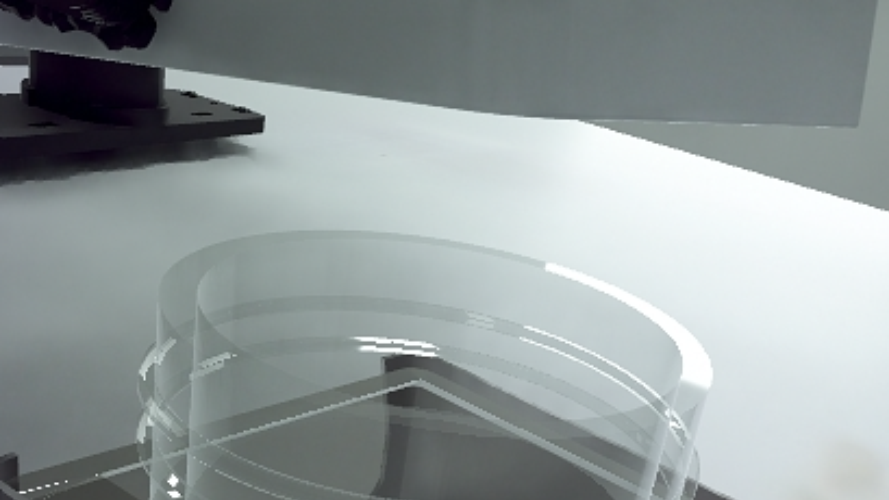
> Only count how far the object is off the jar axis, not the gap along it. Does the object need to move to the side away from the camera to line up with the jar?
No
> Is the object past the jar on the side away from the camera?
Yes
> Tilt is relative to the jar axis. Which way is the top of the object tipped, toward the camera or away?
away
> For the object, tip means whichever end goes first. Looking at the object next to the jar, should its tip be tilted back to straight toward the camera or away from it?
Its tip should be tilted back away from the camera.
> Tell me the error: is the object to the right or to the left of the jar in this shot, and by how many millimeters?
To the left, 3.1 millimeters
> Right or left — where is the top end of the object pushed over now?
It is pushed over to the left.
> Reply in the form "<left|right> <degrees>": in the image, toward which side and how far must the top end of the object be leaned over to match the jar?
right 7
